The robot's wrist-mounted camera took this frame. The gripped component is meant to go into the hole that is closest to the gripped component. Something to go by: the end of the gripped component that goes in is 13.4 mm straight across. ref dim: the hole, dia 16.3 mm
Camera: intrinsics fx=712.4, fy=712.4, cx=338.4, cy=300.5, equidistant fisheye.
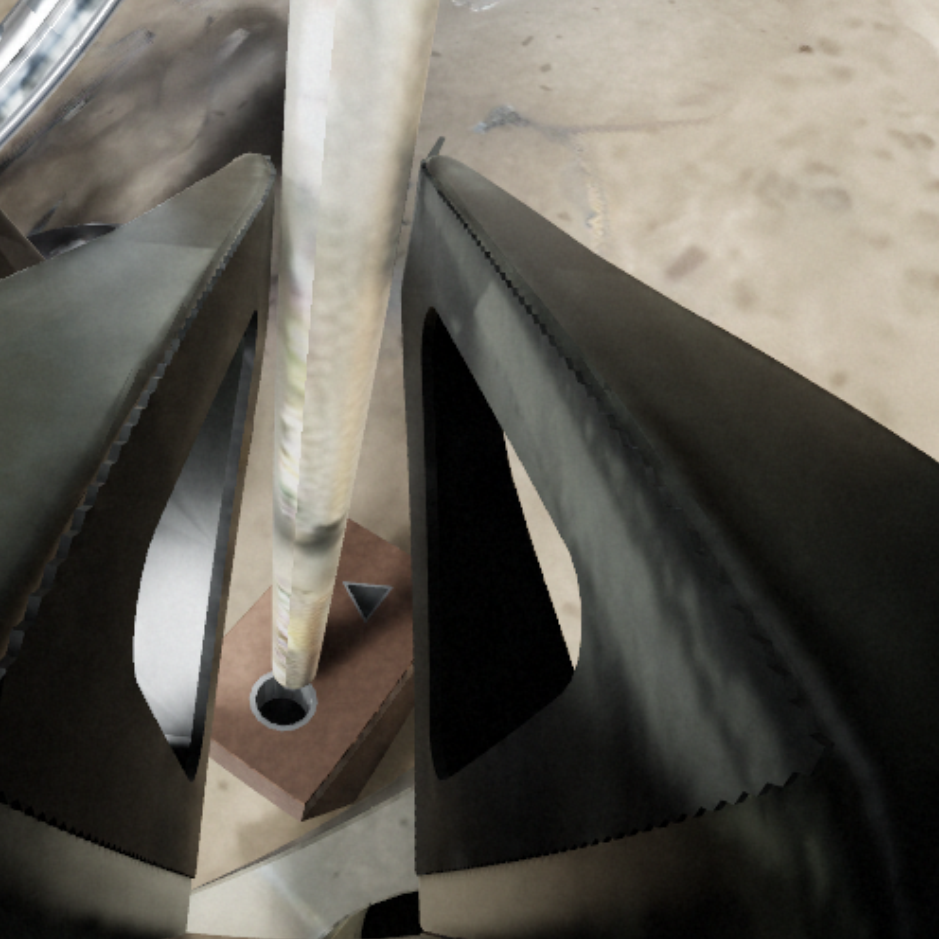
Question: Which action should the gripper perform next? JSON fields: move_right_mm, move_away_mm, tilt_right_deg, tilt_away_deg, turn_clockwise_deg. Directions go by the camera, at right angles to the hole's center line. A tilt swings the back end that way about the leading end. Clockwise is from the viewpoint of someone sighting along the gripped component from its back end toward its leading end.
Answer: {"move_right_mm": -2.5, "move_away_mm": -10.6, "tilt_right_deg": 0, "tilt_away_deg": 5, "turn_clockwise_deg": 0}
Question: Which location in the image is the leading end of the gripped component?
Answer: (294, 668)
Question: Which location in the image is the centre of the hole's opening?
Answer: (283, 700)
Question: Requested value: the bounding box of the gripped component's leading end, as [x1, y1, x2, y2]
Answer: [272, 648, 316, 688]
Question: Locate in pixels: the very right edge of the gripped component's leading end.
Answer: (316, 670)
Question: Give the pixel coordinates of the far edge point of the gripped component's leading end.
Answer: (296, 647)
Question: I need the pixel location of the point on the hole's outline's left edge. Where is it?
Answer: (255, 697)
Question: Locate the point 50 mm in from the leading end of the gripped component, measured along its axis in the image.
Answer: (301, 612)
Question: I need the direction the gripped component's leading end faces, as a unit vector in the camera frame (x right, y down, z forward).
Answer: [-0.09, 0.71, 0.70]
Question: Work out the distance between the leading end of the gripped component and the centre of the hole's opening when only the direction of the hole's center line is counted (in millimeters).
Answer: 0.6 mm
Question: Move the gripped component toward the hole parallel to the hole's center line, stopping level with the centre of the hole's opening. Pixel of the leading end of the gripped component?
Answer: (294, 669)
